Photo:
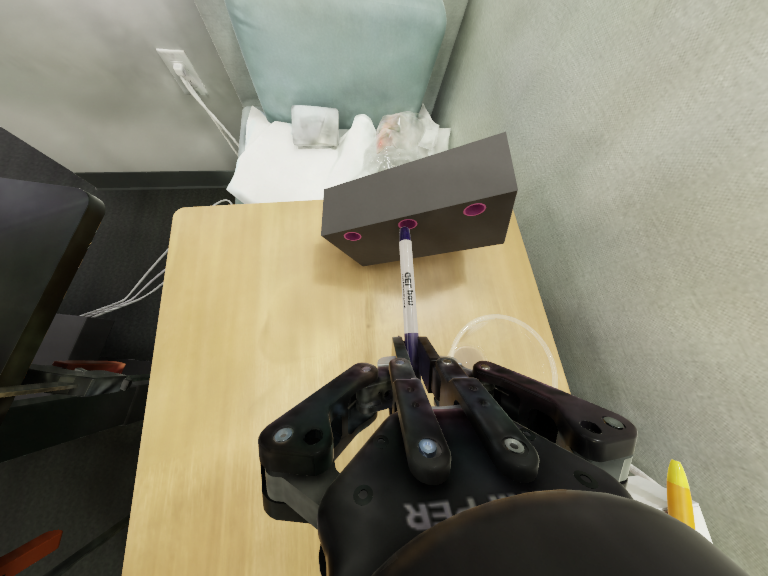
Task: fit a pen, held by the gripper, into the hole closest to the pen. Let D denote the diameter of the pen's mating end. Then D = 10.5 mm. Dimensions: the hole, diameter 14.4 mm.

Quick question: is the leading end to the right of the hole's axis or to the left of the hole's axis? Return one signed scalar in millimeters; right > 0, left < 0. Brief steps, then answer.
Leading end at (404, 227), hole at (407, 224)
Gap along the axis ≈ 5.4 mm
Pushed straight in, it lands at (404, 222)
Its miss has a component of 3.5 px left
Scale that way ≈ 1.14 px/mm
Offset = 3.5 / 1.14 = 3.1 mm
Final answer: -3.1
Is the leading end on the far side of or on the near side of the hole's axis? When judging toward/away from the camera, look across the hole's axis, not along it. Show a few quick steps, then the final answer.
Leading end at (404, 227), hole at (407, 224)
Gap along the axis ≈ 5.4 mm
Pushed straight in, it lands at (404, 222)
Its miss has a component of 2.5 px to the near side
Scale that way ≈ 0.61 px/mm
Offset = 2.5 / 0.61 = 4.1 mm
Final answer: Near side
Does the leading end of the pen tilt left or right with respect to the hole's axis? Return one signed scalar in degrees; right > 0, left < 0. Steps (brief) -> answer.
Leading end at (404, 227)
50 mm back along its center line: (407, 282)
If it were straight, that would be at (406, 282)
The difference has a component of 0.9 px right
At about 1.25 px/mm, that's 0.9 / 1.25 = 0.7 mm
Its back end leans asin(0.7 / 50) = 1° that way, so its leading end points left
Final answer: -1
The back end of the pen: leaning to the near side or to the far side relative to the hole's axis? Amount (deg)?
Near side, 2°
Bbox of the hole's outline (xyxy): [399, 220, 415, 228]
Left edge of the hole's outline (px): (399, 225)
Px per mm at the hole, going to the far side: 0.6
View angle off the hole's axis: 59°
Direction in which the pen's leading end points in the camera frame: [-0.02, -0.95, 0.30]
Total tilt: 2°
